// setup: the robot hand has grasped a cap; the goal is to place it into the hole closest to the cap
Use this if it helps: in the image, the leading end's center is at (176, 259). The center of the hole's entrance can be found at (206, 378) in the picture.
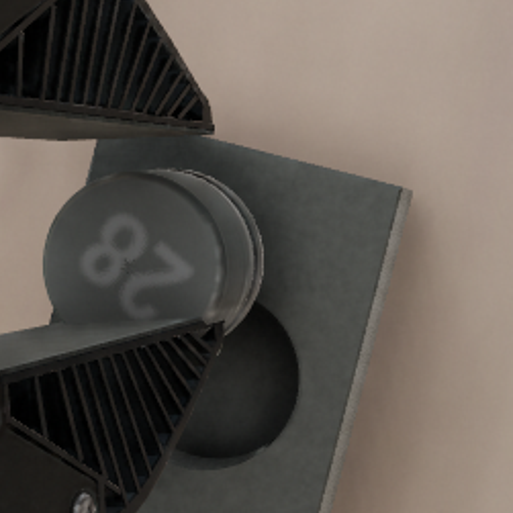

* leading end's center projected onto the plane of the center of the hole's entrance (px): (188, 258)
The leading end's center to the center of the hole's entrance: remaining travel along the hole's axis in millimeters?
Unclear when looking along the axis: probably 3 to 26 mm. A side view would settle it.
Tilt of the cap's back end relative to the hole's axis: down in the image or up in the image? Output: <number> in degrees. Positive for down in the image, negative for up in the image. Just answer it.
2
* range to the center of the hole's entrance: 22.1 cm
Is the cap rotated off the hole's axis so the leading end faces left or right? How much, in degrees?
9 degrees right
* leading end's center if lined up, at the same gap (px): (194, 385)
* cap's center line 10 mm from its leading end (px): (150, 263)
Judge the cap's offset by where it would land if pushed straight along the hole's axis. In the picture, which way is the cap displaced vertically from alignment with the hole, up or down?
Up
